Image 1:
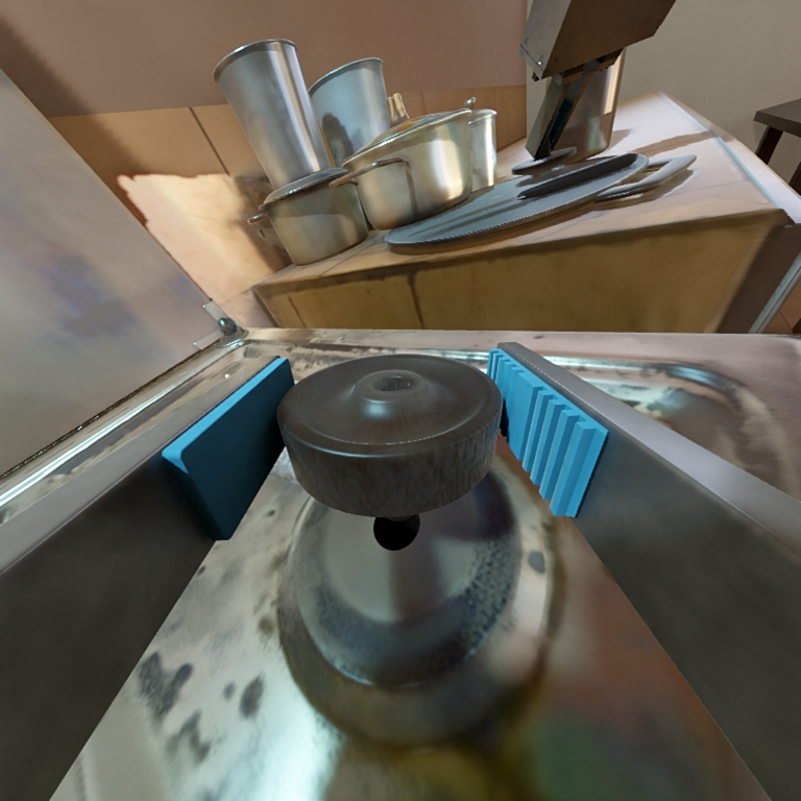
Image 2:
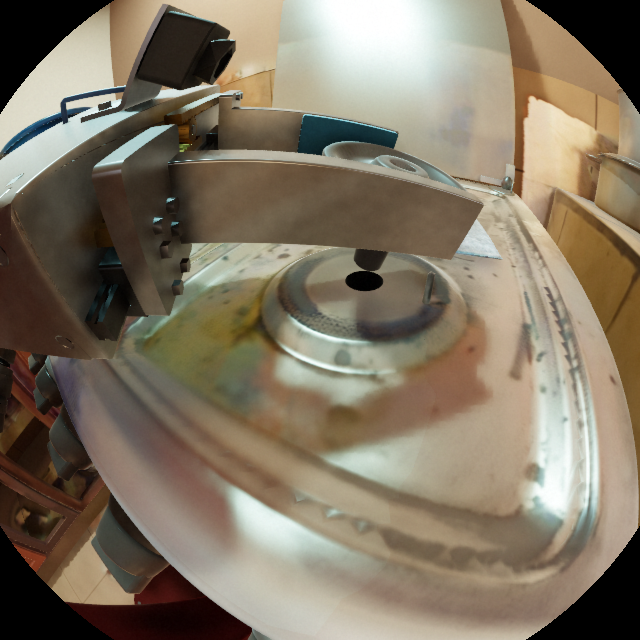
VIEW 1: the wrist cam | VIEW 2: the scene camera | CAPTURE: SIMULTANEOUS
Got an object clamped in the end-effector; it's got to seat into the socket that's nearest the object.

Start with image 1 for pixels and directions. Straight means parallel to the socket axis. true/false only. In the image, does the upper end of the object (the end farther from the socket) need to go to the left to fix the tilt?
true
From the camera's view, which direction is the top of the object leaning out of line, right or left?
Right
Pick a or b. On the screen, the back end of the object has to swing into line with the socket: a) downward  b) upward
a
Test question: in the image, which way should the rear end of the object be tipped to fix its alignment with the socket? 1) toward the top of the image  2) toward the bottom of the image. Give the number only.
2
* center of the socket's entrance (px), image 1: (396, 523)
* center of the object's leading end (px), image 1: (398, 506)
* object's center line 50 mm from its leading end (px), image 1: (390, 393)
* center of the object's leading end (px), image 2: (367, 262)
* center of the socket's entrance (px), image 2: (364, 280)
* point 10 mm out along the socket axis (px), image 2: (364, 264)
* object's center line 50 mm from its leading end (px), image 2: (400, 172)
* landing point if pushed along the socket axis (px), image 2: (366, 285)
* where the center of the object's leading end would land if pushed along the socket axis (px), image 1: (408, 521)
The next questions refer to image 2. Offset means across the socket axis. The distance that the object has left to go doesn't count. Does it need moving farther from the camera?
Yes.
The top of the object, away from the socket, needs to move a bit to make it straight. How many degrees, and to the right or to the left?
16° to the left
